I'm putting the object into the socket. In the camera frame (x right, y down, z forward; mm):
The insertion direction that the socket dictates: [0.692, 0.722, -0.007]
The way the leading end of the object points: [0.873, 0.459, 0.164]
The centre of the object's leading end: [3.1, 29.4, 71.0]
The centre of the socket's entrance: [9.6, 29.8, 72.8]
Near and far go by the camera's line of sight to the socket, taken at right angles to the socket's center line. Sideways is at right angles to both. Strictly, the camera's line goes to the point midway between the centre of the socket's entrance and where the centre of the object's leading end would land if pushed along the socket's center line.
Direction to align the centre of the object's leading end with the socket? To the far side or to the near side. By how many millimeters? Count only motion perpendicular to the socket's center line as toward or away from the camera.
far side, 1 mm
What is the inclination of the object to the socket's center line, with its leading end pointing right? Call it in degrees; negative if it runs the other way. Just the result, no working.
20
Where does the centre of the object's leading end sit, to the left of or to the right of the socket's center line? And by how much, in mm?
left, 5 mm
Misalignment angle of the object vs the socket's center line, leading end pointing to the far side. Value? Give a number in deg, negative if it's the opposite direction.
6
